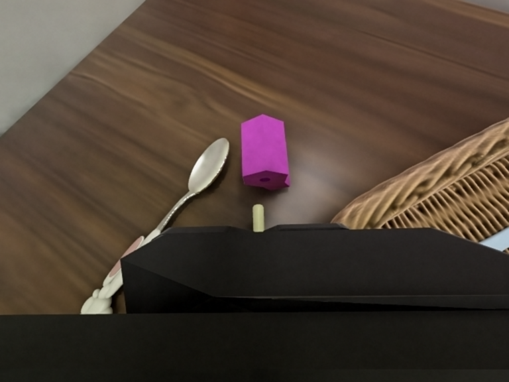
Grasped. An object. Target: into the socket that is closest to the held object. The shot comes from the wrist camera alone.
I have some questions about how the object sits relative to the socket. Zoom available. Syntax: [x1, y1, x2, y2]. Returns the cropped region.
[220, 150, 320, 250]
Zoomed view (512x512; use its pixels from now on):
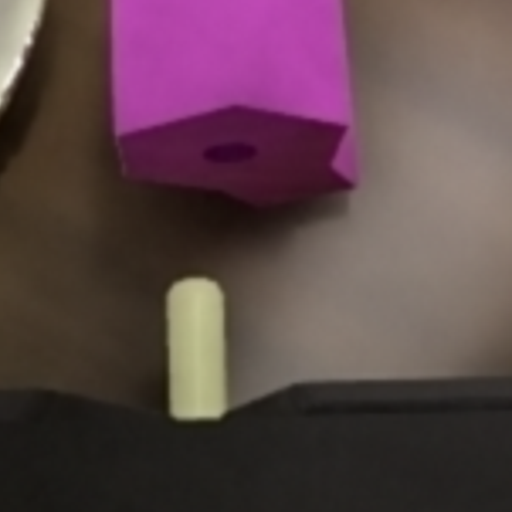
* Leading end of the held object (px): (194, 280)
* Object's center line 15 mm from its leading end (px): (198, 394)
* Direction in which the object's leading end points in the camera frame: [-0.02, -0.98, 0.19]
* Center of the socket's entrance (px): (230, 153)
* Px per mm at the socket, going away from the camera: 2.4
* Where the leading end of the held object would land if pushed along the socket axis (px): (188, 151)
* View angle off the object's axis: 83 degrees
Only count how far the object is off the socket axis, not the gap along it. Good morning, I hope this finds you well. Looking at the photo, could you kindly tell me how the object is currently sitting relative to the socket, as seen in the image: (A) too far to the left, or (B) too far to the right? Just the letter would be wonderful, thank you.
A
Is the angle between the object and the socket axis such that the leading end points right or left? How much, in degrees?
Right, 1 degree
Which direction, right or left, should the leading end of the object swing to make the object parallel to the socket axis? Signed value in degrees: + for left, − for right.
1
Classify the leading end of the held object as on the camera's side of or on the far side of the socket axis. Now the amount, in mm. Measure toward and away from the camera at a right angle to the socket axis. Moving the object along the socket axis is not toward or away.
Camera's side, 1.7 mm
